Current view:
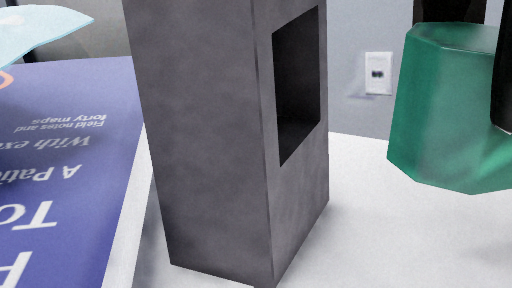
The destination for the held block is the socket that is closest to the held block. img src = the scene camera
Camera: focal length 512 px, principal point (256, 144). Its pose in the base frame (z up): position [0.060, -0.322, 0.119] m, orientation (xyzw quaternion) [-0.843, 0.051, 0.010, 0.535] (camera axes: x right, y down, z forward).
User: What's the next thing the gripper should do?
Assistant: Tilt the held block's back end 5° up in the image, pivoting on its leading end. Roll it 3° counterclockwise, as seen from its back end. Shift the held block 3 mm toward the camera. Then push it straight in.

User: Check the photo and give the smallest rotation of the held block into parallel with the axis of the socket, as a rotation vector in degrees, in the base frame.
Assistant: [-3, -5, 1]

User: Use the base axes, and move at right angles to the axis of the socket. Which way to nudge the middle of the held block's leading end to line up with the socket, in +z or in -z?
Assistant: +z

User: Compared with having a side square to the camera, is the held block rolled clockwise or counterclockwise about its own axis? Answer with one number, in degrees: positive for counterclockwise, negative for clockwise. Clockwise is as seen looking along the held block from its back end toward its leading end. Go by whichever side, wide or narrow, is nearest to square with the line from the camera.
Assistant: +19

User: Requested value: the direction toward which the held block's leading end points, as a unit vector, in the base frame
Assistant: [-0.86, 0.50, 0.10]
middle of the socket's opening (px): (299, 83)
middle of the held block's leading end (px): (400, 92)
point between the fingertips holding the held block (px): (480, 101)
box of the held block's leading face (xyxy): [384, 21, 416, 161]
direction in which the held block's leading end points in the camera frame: [-0.90, -0.22, 0.38]
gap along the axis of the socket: 32 mm
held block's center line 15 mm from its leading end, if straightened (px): (451, 96)
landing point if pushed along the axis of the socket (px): (302, 84)
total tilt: 6°
